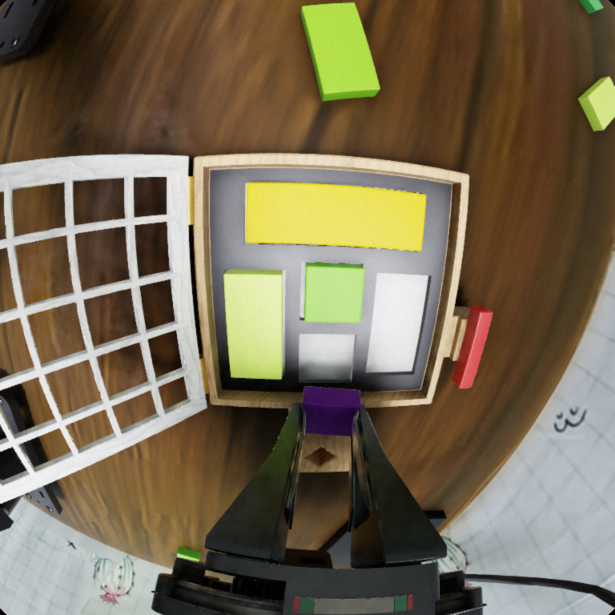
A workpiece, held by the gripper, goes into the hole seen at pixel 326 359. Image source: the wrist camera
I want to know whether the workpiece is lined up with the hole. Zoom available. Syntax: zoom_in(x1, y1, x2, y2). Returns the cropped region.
zoom_in(210, 290, 390, 470)
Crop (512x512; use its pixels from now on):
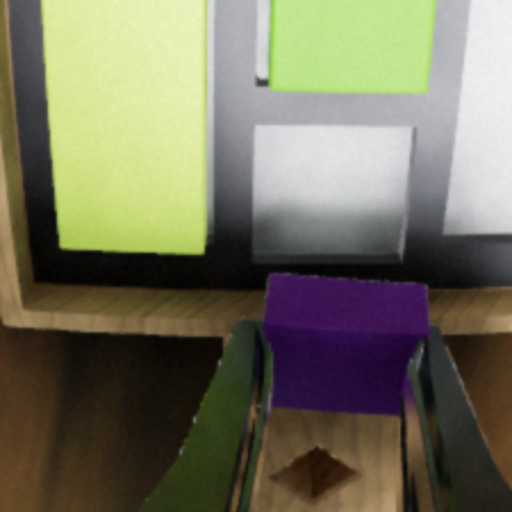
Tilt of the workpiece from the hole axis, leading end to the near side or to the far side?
near side
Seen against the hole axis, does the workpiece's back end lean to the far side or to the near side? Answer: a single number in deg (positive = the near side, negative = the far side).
-14.6
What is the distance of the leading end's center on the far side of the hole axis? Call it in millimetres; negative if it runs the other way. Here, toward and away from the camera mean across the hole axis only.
18
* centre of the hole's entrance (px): (332, 197)
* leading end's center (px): (340, 324)
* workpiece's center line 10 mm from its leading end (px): (339, 369)
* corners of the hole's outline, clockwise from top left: (254, 124), (418, 126), (402, 263), (251, 263)
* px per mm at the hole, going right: 5.3
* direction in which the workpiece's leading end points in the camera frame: [0.08, -0.57, 0.82]
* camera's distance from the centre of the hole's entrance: 15.9 cm
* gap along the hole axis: 16 mm
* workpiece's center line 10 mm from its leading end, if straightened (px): (346, 359)
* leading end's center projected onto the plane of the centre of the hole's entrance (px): (333, 275)
